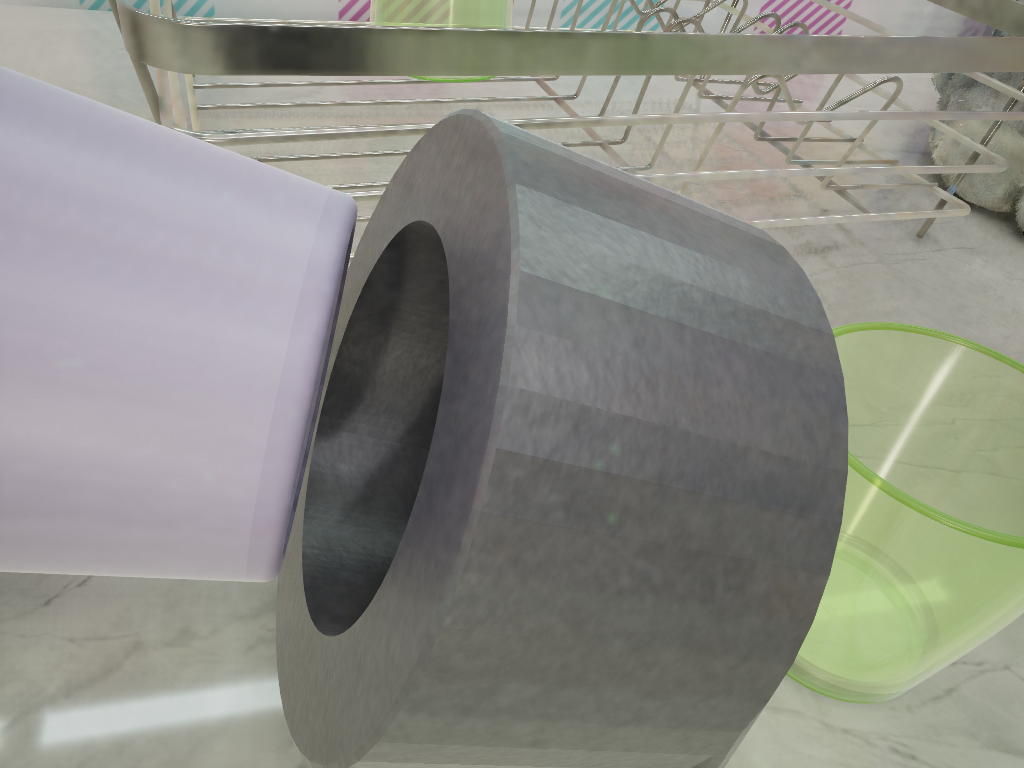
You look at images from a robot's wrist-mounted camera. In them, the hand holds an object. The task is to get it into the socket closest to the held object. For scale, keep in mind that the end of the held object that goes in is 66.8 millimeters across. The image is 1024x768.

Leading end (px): x=320, y=388
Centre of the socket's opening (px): x=363, y=420
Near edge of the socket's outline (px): x=432, y=439
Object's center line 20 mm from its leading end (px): x=189, y=361
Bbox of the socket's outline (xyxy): [302, 220, 449, 636]
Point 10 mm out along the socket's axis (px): x=304, y=407
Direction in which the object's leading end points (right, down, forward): [0.96, 0.20, 0.21]
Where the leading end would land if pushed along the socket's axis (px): x=372, y=400
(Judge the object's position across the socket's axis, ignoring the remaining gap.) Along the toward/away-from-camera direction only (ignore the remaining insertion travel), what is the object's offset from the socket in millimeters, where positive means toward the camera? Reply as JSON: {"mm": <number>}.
{"mm": 2.6}
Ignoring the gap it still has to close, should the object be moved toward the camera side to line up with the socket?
No
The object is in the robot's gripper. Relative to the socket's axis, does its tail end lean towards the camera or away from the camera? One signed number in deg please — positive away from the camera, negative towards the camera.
13
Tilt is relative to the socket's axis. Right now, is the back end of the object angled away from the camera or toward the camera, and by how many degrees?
Away from the camera, 13 degrees
